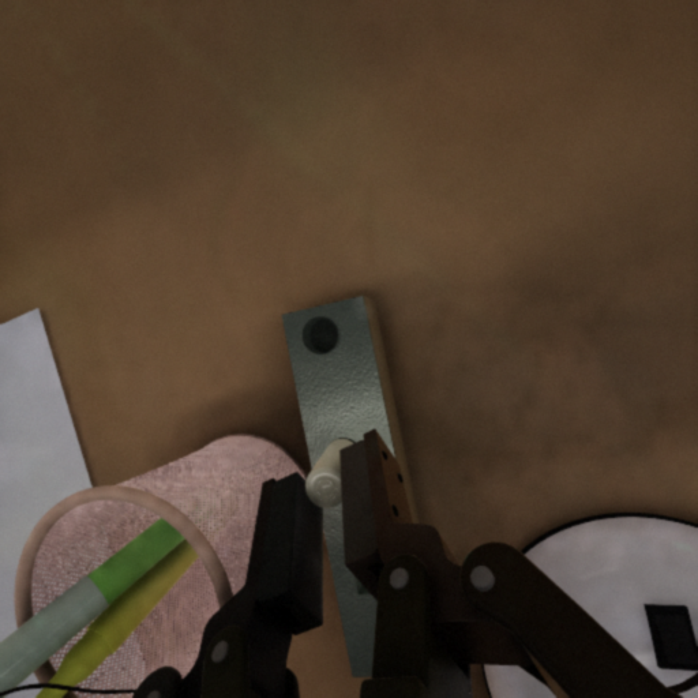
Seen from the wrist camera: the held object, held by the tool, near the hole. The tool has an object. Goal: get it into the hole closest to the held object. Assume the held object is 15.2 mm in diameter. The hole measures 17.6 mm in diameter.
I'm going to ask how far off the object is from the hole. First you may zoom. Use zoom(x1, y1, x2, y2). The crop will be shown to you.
zoom(270, 360, 410, 500)
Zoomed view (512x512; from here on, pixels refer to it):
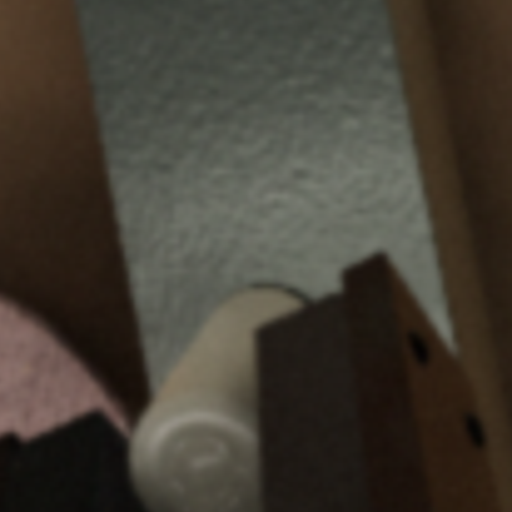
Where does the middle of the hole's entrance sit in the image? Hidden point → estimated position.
[270, 353]
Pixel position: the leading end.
[265, 348]
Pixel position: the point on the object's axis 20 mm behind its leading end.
[236, 403]
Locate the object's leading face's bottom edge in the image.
[265, 411]
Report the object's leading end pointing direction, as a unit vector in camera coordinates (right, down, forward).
[0.14, -0.04, 0.99]
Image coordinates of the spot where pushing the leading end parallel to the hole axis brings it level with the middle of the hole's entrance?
[281, 330]
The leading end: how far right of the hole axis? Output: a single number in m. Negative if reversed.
0.0014
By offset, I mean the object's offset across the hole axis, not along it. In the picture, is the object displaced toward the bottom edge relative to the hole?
No
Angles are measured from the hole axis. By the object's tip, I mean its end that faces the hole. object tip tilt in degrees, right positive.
-5
